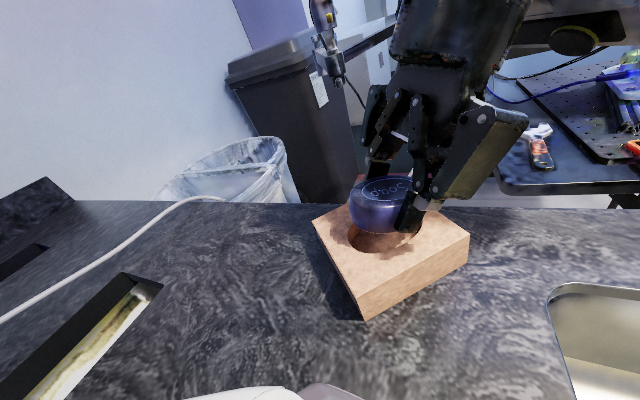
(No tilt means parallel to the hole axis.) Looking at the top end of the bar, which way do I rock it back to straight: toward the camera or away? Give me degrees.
Toward the camera, 6°

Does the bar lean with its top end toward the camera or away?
away

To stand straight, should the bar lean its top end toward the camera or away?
toward

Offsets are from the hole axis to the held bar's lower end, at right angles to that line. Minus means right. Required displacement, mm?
4.8 mm

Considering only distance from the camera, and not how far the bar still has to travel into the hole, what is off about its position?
It is too far from the camera

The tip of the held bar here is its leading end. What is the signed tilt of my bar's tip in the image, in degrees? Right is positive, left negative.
-13°

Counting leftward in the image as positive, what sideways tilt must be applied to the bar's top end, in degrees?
13°
